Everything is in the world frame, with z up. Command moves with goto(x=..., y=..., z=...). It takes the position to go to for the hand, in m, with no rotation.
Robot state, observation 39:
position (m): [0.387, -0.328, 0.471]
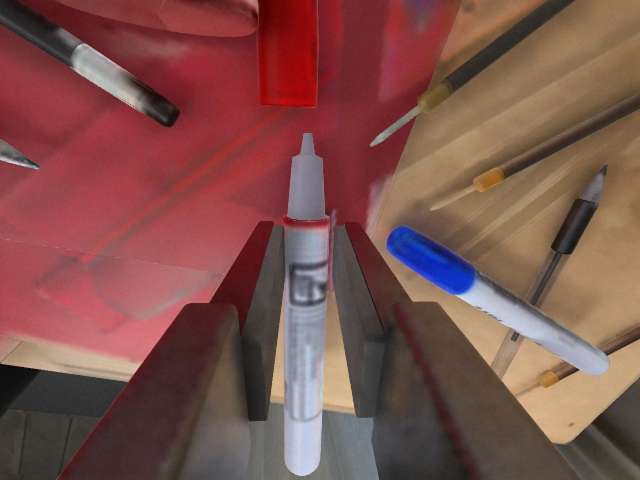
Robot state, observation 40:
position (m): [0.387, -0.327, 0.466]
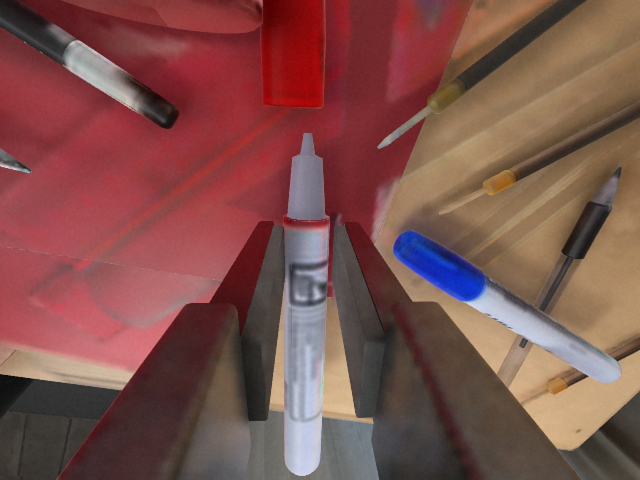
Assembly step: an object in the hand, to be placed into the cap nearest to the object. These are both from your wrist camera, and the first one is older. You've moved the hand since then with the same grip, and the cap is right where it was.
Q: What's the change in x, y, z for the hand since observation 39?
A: [0.000, 0.001, -0.005]
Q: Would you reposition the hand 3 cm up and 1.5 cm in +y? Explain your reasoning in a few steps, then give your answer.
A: Now at [0.387, -0.327, 0.466]
Move by [0.000, 0.015, 0.030]
x: 0.387 + 0.000 = 0.387
y: -0.327 + 0.015 = -0.312
z: 0.466 + 0.030 = 0.496
Answer: goto(x=0.387, y=-0.312, z=0.496)
